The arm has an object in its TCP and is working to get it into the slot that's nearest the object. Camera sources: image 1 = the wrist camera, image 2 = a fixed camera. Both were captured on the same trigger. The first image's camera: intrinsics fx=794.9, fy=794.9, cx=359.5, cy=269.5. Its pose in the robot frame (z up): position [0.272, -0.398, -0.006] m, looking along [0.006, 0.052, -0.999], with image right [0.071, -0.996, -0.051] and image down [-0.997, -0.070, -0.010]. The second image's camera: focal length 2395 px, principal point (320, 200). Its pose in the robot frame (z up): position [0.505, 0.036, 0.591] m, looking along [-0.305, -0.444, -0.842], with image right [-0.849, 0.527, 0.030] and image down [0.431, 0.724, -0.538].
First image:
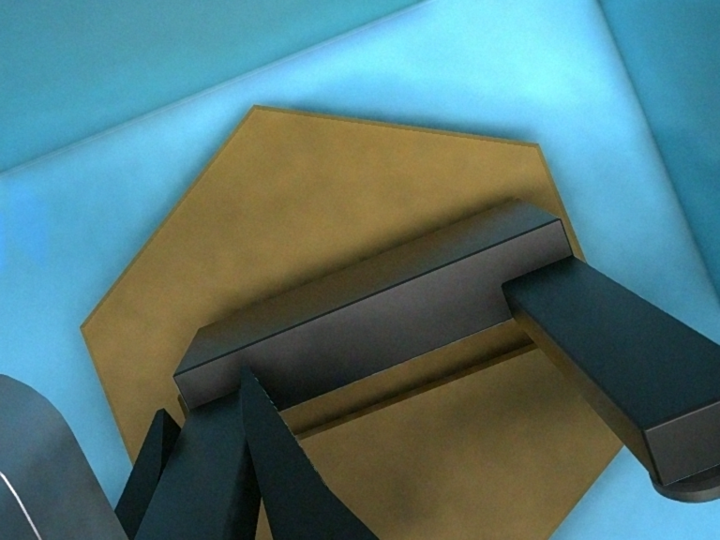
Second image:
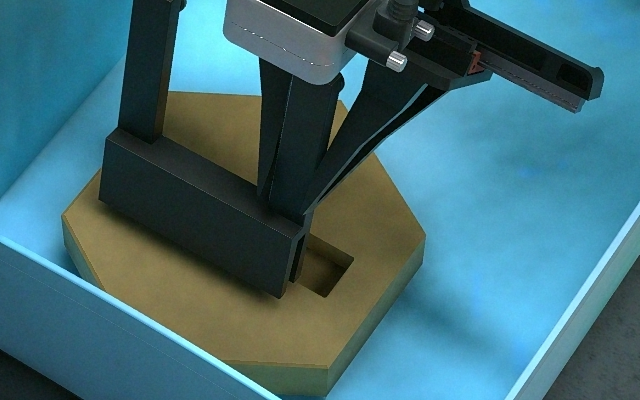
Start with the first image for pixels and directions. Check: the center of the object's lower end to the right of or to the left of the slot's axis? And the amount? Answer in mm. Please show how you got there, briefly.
Leading end at (369, 293), slot at (358, 370)
Gap along the axis ≈ 3.7 mm
Pushed straight in, it lands at (370, 292)
Its miss has a component of 11.7 px right
Scale that way ≈ 4.04 px/mm
Offset = 11.7 / 4.04 = 2.9 mm
Answer: 2.9 mm right

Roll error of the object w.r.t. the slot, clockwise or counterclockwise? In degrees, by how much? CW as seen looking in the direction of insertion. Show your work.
Across its leading end, its midline runs from (210, 357) to (531, 227)
Matched to the slot, that would run from (209, 356) to (531, 228)
So it's rolled about 1° counterclockwise
Answer: 1 deg counterclockwise

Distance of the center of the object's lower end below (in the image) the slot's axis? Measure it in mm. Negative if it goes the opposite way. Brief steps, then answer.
Leading end at (369, 293), slot at (358, 370)
Gap along the axis ≈ 3.7 mm
Pushed straight in, it lands at (370, 292)
Its miss has a component of 78.2 px toward the top of the picture
Scale that way ≈ 4.05 px/mm
Offset = 78.2 / 4.05 = 19.3 mm
Answer: -19.3

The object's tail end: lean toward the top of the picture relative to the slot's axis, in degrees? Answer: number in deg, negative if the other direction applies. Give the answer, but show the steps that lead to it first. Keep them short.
Leading end at (369, 293)
50 mm back along its center line: (385, 357)
If it were straight, that would be at (358, 298)
The difference has a component of 60.0 px toward the bottom of the picture
At about 5.54 px/mm, that's 60.0 / 5.54 = 10.8 mm
Its tail end leans asin(10.8 / 50) = 12° that way, so its leading end points toward the top of the picture
Answer: -12

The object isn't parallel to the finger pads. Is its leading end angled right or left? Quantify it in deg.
0 deg

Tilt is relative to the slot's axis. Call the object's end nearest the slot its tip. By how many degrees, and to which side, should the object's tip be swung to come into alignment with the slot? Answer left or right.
5 degrees, right

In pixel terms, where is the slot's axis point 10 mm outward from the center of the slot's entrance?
(356, 375)

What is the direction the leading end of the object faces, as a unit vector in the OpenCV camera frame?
[-0.05, -0.21, 0.98]

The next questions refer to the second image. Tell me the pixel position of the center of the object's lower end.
(198, 237)

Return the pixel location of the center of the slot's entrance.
(243, 223)

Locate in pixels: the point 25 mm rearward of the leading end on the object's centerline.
(205, 192)

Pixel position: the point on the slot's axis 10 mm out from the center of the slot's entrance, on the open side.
(243, 210)

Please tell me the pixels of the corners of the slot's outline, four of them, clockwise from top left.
(164, 151), (355, 258), (325, 298), (133, 189)

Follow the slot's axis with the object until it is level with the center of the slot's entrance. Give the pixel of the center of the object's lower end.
(198, 242)

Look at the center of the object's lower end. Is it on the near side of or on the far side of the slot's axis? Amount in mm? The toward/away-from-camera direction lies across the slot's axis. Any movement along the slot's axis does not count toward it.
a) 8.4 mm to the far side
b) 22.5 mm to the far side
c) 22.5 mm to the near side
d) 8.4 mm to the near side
d
